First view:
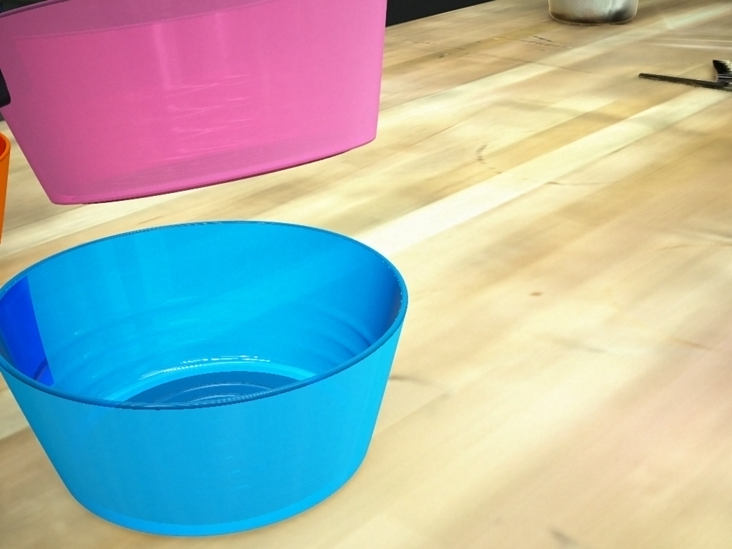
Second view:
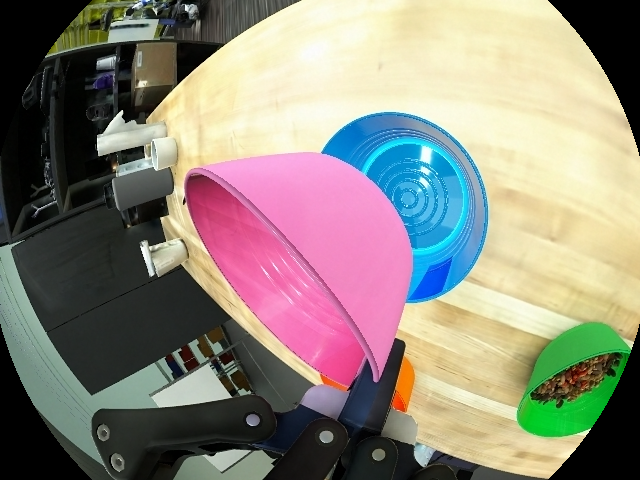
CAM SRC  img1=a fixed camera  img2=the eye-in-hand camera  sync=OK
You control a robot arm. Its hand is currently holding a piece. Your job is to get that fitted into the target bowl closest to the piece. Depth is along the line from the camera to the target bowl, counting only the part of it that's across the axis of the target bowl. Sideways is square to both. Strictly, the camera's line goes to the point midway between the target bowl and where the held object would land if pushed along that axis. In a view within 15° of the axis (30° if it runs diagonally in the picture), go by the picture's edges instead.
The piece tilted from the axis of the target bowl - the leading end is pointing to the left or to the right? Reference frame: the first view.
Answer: right

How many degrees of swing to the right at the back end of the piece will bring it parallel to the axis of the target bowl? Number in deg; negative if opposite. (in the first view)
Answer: 7

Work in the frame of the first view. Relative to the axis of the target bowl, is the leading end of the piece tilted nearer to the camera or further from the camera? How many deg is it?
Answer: 14 degrees nearer

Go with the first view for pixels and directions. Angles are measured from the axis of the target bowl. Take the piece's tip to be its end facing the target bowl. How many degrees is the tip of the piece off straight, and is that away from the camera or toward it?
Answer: 14°, toward the camera

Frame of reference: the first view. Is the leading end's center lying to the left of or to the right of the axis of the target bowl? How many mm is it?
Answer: 8.5 mm right

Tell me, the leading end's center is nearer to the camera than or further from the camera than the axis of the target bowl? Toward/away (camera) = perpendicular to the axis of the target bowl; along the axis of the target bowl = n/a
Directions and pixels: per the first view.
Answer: further
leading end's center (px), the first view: [218, 172]
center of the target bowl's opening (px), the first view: [200, 297]
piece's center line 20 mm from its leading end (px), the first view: [203, 104]
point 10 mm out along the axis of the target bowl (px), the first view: [197, 265]
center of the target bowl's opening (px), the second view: [386, 215]
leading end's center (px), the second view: [331, 237]
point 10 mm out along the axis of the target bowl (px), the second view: [379, 219]
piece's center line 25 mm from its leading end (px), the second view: [298, 265]
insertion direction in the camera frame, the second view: [0.63, -0.34, 0.70]
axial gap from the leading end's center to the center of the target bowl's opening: 31.5 mm
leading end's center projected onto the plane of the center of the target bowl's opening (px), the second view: [360, 220]
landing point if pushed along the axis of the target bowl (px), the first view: [227, 271]
